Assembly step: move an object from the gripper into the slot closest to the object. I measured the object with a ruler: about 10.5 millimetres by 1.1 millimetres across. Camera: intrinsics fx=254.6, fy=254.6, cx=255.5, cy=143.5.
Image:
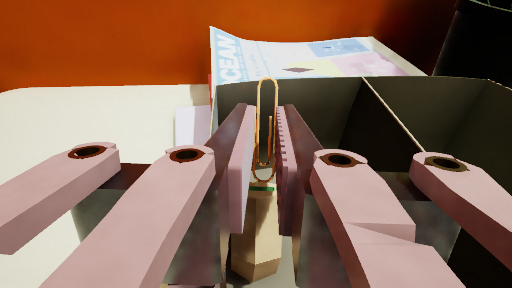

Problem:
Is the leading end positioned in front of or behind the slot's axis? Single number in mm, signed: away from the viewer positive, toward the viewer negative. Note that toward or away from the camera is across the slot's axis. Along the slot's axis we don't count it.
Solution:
-2
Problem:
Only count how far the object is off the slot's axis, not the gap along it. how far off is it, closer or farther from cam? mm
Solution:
closer, 2 mm
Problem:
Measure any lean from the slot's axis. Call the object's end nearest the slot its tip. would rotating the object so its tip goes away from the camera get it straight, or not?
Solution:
no
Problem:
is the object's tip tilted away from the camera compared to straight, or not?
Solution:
yes
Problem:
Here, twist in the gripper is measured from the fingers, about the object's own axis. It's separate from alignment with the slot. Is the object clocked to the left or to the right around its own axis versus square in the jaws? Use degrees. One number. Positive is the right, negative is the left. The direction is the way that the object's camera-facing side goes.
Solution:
-5
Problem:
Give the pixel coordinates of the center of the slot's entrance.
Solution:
[257, 188]
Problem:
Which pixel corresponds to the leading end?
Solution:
[263, 182]
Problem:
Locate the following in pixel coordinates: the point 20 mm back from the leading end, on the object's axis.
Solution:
[264, 139]
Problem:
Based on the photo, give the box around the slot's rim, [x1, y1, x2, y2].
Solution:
[240, 186, 274, 191]
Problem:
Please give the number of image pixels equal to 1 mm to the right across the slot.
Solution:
2.1
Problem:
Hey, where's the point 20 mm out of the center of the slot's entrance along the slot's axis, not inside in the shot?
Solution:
[258, 146]
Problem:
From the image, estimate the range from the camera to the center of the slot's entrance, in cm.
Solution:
12.1 cm
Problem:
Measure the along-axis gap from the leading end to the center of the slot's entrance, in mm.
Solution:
4
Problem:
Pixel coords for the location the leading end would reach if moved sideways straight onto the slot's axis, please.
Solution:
[257, 181]
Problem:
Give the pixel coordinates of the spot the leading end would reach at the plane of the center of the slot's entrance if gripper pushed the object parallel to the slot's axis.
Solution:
[263, 190]
